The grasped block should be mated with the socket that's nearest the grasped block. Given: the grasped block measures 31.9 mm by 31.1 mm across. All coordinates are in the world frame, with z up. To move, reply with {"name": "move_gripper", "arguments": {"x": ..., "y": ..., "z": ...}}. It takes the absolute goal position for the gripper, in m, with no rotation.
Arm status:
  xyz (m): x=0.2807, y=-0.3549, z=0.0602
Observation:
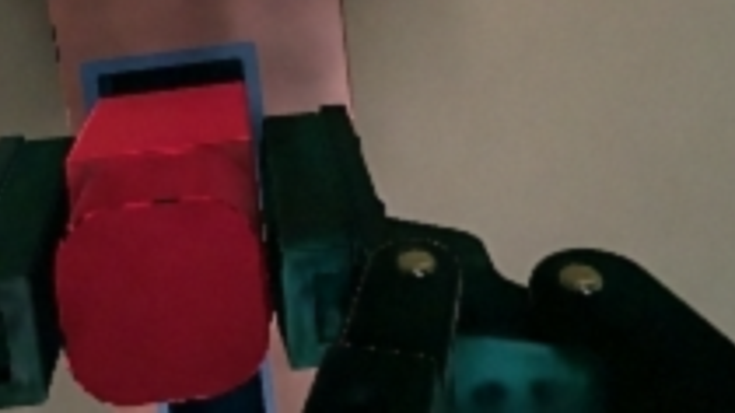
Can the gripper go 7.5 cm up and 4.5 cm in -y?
{"name": "move_gripper", "arguments": {"x": 0.2807, "y": -0.3999, "z": 0.1352}}
